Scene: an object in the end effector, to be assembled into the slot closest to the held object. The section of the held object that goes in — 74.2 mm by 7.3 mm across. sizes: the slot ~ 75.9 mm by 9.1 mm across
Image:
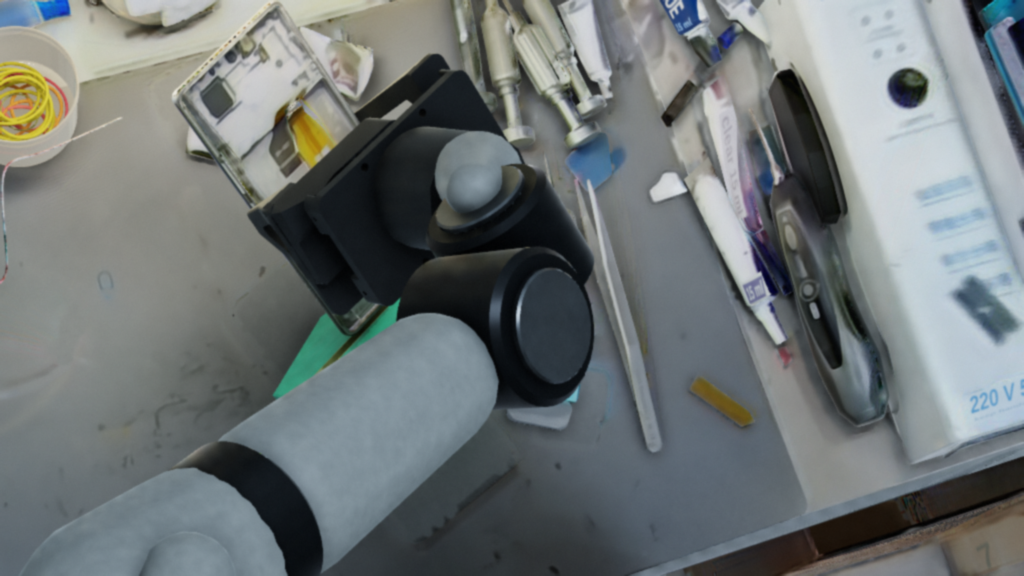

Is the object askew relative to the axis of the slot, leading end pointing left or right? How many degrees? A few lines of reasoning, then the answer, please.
Leading end at (394, 291)
50 mm back along its center line: (343, 219)
If it were straight, that would be at (333, 222)
The difference has a component of 9.2 px right
At about 1.97 px/mm, that's 9.2 / 1.97 = 4.7 mm
Its back end leans asin(4.7 / 50) = 5° that way, so its leading end points left
Answer: 5 deg left

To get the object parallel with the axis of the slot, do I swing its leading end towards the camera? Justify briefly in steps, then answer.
Leading end at (394, 291)
50 mm back along its center line: (343, 219)
If it were straight, that would be at (333, 222)
The difference has a component of 3.8 px towards the camera
At about 0.56 px/mm, that's 3.8 / 0.56 = 6.8 mm
Its back end leans asin(6.8 / 50) = 8° that way, so its leading end points away from the camera
Answer: Yes

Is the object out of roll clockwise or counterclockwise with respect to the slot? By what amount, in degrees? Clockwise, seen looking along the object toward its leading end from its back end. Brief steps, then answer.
Across its leading end, its midline runs from (349, 338) to (437, 246)
Matched to the slot, that would run from (346, 337) to (441, 247)
So it's rolled about 5° counterclockwise
Answer: 5 deg counterclockwise

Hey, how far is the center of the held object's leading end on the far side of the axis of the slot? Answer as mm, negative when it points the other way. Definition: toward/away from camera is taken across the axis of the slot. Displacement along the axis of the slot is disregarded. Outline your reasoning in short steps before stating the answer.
Leading end at (394, 291), slot at (367, 324)
Gap along the axis ≈ 2.8 mm
Pushed straight in, it lands at (397, 295)
Its miss has a component of 1.1 px away from the camera
Scale that way ≈ 0.63 px/mm
Offset = 1.1 / 0.63 = 1.7 mm
Answer: 1.7

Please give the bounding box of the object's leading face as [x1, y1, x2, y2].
[350, 246, 437, 338]

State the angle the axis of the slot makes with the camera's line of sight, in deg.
71
